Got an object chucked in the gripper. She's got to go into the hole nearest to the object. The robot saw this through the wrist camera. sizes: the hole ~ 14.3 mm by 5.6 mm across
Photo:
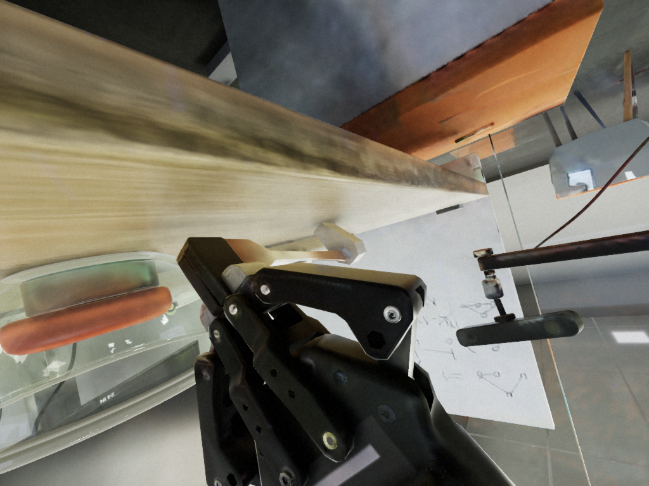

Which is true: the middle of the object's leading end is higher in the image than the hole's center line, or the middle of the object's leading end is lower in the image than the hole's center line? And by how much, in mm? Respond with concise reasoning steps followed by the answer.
Leading end at x=343, y=255, hole at x=345, y=252
Gap along the axis ≈ 4.3 mm
Pushed straight in, it lands at x=344, y=255
Its miss has a component of 2.9 px down in the image
Scale that way ≈ 1.01 px/mm
Offset = 2.9 / 1.01 = 2.9 mm
Final answer: 2.9 mm lower

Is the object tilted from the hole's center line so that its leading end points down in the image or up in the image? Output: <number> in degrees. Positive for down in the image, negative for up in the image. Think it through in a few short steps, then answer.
Leading end at x=343, y=255
50 mm back along its center line: x=316, y=255
If it were straight, that would be at x=328, y=261
The difference has a component of 4.5 px up in the image
At about 1.24 px/mm, that's 4.5 / 1.24 = 3.6 mm
Its tail end leans asin(3.6 / 50) = 4° that way, so its leading end points down in the image
Final answer: 4

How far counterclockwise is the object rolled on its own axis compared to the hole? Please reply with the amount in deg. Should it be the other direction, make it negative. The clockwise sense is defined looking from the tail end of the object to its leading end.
-15

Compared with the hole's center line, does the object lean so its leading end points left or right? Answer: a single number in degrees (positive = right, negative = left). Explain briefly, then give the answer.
Leading end at x=343, y=255
50 mm back along its center line: x=316, y=255
If it were straight, that would be at x=328, y=261
The difference has a component of 13.0 px left
At about 1.18 px/mm, that's 13.0 / 1.18 = 11.0 mm
Its tail end leans asin(11.0 / 50) = 13° that way, so its leading end points right
Final answer: 13

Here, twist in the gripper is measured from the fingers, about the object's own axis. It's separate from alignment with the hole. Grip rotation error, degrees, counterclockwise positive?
-13°
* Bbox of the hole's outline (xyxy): [338, 245, 353, 259]
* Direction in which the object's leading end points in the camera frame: [0.50, 0.04, 0.86]
